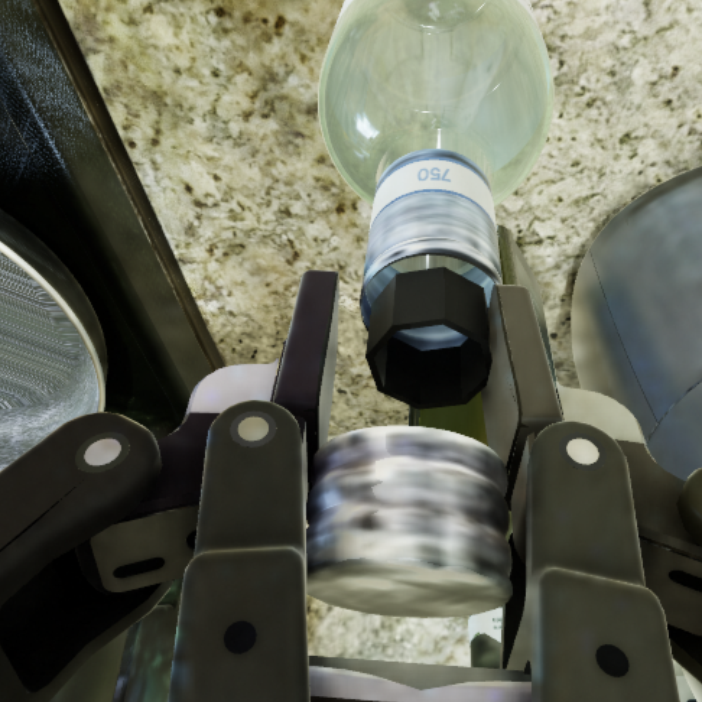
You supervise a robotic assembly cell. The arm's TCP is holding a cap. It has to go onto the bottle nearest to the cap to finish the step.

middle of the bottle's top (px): (431, 366)
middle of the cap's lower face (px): (408, 467)
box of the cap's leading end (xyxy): [312, 423, 506, 502]
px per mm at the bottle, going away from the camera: 3.8
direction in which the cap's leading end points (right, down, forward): [0.06, -0.79, 0.62]
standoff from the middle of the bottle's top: 24.5 mm
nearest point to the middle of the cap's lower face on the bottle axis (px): (429, 480)
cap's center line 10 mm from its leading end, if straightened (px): (406, 526)
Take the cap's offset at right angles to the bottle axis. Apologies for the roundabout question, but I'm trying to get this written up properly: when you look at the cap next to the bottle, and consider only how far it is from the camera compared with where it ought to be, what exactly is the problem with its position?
It's too close to the camera
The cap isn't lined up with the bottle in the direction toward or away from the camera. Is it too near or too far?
Too near
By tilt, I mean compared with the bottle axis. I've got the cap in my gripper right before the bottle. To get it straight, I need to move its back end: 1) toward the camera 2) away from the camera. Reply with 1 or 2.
1
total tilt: 13°
